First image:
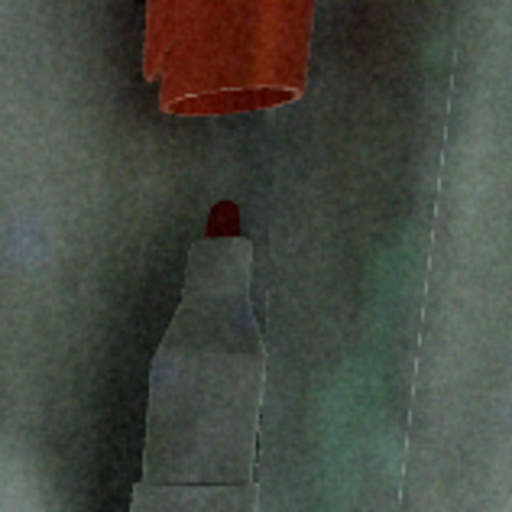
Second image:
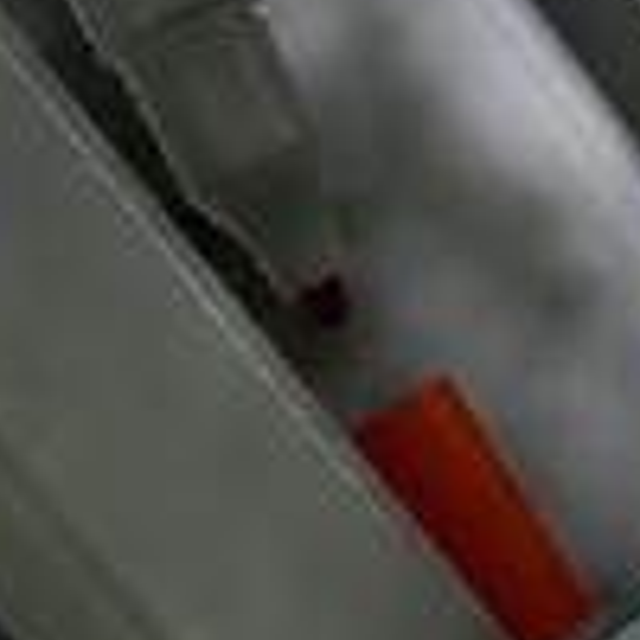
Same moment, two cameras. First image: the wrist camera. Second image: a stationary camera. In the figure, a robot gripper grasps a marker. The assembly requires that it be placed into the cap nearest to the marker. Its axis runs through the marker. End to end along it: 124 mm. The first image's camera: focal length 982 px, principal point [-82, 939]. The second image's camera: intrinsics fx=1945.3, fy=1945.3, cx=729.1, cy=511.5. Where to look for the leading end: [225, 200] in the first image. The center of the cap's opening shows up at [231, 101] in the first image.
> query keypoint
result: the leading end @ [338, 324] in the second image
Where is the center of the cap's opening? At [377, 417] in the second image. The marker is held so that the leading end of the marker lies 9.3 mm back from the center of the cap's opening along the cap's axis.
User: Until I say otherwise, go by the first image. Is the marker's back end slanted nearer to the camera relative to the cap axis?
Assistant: yes
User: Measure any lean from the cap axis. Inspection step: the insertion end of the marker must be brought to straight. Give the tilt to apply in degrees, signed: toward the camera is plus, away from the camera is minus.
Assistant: 6°
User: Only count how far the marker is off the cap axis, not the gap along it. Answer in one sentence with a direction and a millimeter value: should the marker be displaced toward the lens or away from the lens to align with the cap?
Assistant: It should be displaced 2.0 mm away from the lens.
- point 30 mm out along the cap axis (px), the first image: [203, 401]
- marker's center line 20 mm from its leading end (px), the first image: [204, 395]
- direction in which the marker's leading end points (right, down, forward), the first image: [-0.01, -0.90, -0.44]
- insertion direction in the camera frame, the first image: [-0.04, -0.85, -0.52]
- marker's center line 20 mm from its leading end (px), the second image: [237, 130]
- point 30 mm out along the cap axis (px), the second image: [200, 146]
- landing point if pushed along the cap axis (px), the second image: [392, 407]
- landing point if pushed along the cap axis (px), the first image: [235, 98]
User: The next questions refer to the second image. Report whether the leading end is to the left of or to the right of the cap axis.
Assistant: right
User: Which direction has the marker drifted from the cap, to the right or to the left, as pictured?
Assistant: It has drifted to the right.
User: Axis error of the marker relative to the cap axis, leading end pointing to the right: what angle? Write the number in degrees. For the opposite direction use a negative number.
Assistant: -6
